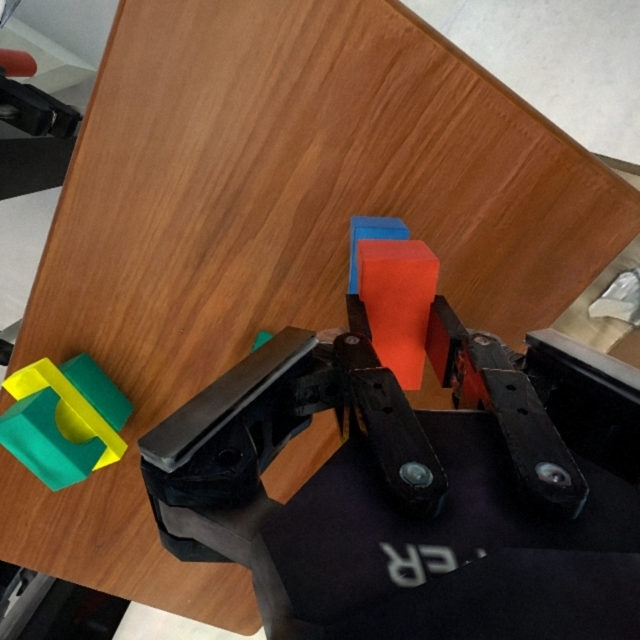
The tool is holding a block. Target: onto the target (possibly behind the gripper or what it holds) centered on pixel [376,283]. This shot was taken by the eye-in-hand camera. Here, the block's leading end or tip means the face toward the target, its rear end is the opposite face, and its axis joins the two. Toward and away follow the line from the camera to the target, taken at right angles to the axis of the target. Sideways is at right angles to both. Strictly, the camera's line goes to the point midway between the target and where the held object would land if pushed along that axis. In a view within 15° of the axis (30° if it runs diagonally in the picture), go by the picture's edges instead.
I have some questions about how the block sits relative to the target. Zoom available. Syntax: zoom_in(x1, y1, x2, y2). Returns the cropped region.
zoom_in(290, 180, 530, 420)
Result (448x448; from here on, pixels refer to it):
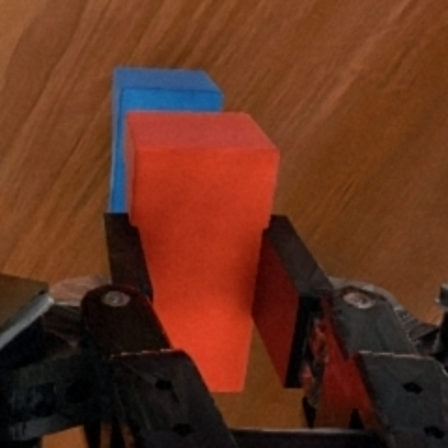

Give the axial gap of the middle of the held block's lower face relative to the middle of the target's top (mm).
31.0 mm

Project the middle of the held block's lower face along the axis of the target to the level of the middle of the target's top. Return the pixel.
x=160, y=184

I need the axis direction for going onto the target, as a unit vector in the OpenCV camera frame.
[0.00, -0.44, 0.90]

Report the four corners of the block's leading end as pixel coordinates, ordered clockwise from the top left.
x=124, y=109, x=249, y=111, x=219, y=329, x=111, y=327

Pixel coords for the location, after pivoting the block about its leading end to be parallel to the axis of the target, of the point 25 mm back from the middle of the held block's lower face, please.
x=192, y=271

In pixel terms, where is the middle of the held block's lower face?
x=175, y=226

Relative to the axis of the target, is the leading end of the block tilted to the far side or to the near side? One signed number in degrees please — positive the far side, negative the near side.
0

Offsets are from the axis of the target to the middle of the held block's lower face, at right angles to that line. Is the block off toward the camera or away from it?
toward

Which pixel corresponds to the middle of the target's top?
x=162, y=192
